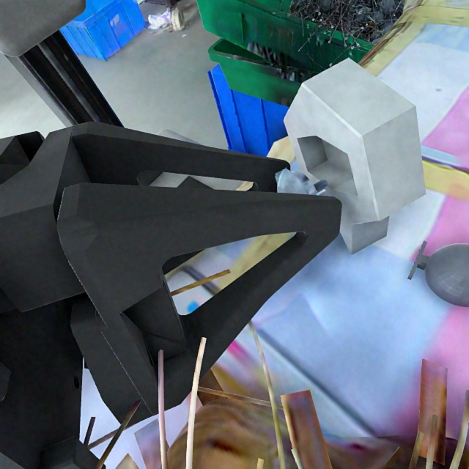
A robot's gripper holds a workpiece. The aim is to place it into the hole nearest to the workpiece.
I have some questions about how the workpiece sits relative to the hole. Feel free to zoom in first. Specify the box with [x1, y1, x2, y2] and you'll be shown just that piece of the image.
[270, 80, 430, 240]
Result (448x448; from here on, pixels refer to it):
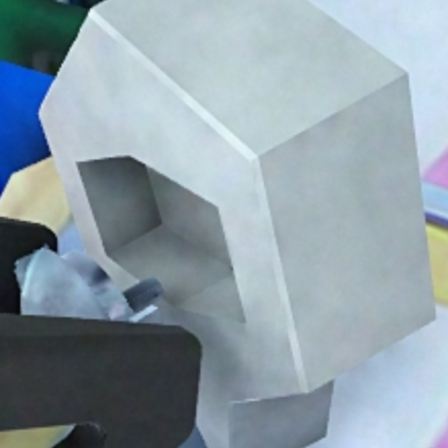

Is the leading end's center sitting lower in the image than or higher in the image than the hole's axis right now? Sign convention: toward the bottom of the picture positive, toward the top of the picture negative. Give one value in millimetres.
6.2

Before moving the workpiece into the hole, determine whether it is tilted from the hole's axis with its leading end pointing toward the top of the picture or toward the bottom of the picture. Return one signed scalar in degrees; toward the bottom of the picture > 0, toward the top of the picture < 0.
-2

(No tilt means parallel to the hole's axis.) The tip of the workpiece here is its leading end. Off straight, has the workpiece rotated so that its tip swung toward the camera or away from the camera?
Toward the camera

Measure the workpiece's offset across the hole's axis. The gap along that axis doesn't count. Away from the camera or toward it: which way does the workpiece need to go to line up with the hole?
toward

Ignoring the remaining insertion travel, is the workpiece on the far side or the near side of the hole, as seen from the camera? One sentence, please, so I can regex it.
It is on the far side.

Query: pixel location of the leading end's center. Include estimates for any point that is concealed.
(156, 286)

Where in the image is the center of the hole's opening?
(152, 235)

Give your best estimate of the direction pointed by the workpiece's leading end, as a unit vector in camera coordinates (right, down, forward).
[0.85, -0.52, 0.01]

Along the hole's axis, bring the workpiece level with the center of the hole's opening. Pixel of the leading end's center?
(169, 279)
